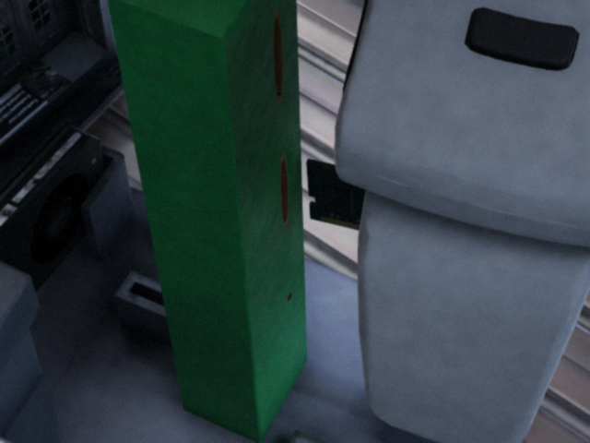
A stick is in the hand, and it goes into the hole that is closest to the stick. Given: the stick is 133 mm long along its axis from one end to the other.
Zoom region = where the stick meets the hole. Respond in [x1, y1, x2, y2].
[250, 110, 390, 250]
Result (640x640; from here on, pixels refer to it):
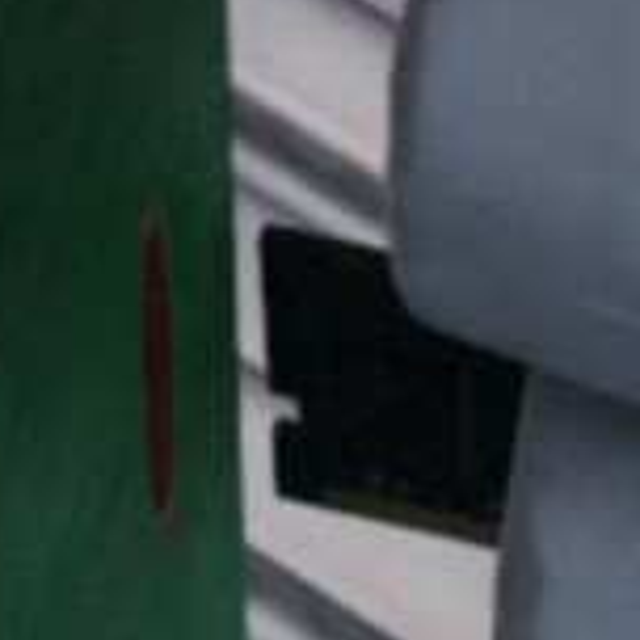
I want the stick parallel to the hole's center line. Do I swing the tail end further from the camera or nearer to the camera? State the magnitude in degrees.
2 degrees nearer
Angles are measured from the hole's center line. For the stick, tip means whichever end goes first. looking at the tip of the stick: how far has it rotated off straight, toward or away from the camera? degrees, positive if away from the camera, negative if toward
-2°
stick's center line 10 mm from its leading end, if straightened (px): (399, 415)
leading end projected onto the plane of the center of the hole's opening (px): (229, 347)
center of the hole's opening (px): (158, 372)
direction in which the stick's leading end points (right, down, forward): [-0.95, -0.24, 0.22]
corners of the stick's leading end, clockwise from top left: (262, 224), (281, 477), (274, 494), (255, 242)
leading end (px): (268, 363)
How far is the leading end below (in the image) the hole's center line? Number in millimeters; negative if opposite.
-3.4
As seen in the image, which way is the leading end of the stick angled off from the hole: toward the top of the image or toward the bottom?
bottom
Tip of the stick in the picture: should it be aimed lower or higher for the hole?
higher
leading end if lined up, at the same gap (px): (198, 388)
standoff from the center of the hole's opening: 3.0 mm
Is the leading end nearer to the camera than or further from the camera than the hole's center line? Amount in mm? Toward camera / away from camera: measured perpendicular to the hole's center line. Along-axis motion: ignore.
14.5 mm further
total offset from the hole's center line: 14.8 mm
